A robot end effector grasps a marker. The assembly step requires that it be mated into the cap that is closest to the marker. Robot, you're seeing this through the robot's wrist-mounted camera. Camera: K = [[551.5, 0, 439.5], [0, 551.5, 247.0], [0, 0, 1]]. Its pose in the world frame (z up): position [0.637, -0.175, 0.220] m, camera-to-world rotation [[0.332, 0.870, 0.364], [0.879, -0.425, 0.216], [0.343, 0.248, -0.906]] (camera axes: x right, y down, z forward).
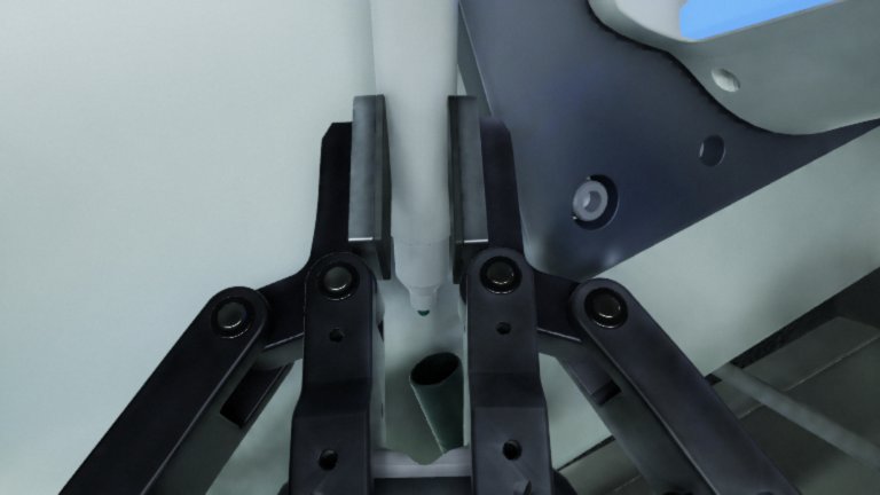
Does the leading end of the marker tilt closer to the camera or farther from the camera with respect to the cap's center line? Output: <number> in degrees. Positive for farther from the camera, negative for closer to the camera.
16
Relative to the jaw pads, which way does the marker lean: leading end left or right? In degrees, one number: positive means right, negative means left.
-1
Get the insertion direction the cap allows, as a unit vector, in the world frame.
[1.00, 0.00, 0.01]
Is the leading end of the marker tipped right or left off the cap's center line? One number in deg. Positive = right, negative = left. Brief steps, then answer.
Leading end at [423, 314]
50 mm back along its center line: [419, 159]
If it were straight, that would be at [358, 157]
The difference has a component of 52.5 px right
At about 3.91 px/mm, that's 52.5 / 3.91 = 13.4 mm
Its back end leans asin(13.4 / 50) = 16° that way, so its leading end points left
=> -16
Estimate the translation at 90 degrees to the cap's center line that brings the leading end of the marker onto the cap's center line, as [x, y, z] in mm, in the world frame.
[0.0, -3.4, 0.9]
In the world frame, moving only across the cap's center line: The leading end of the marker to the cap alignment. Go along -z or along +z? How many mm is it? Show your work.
Move right ≈ -3.3 mm, along [0.00, 0.99, 0.14]
Move farther from the camera ≈ -1.4 mm, along [0.01, 0.14, -0.99]
z: -3.3 × 0.14 + -1.4 × -0.99 = 0.9 mm
=> +z, 0.9 mm
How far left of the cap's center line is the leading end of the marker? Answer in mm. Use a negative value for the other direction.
-3.3
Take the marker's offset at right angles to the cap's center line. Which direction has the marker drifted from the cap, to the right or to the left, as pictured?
It has drifted to the right.
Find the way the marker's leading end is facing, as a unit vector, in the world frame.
[0.93, -0.23, -0.30]
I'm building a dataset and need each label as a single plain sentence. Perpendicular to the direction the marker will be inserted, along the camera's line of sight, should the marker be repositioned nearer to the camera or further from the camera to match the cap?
It should be repositioned nearer to the camera.
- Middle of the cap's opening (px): [434, 368]
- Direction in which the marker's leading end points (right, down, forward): [0.00, 0.83, 0.56]
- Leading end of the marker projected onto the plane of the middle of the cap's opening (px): [443, 362]
